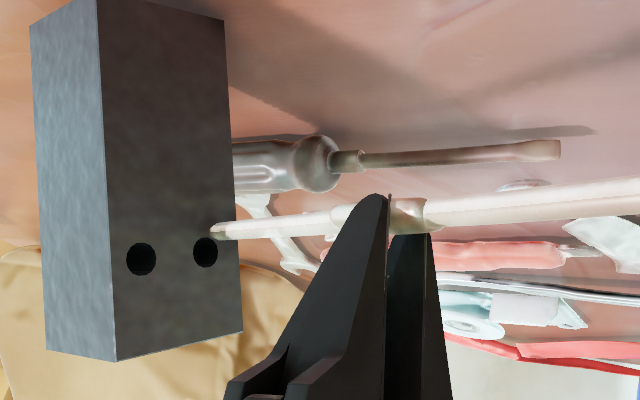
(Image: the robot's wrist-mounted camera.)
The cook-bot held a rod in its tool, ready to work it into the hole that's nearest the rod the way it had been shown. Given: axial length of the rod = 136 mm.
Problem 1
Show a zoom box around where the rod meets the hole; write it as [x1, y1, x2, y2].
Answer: [130, 160, 300, 330]
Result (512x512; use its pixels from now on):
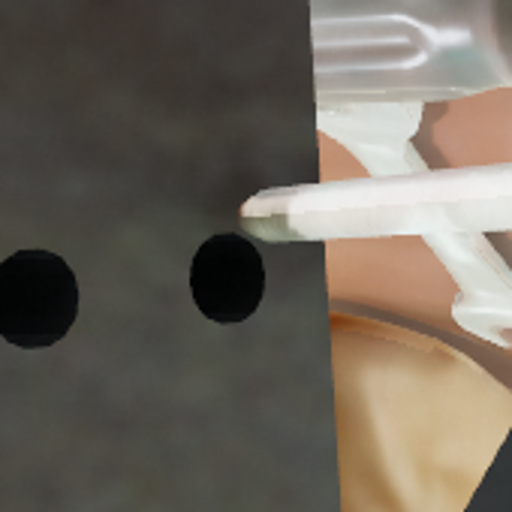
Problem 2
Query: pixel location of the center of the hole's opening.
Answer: (228, 278)
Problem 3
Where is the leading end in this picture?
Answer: (251, 217)
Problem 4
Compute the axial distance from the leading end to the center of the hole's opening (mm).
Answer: 1.0 mm
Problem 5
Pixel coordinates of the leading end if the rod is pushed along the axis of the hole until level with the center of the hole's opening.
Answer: (243, 217)
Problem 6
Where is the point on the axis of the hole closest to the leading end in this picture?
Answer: (235, 278)
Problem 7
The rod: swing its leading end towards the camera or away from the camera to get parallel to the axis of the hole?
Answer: towards
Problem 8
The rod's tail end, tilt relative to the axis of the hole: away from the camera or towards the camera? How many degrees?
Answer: towards, 12.9°
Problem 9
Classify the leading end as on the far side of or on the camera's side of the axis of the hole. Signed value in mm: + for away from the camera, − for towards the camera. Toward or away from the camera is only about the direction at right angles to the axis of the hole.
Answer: 1.9
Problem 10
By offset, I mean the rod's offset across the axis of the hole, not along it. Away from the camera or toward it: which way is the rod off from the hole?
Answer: away
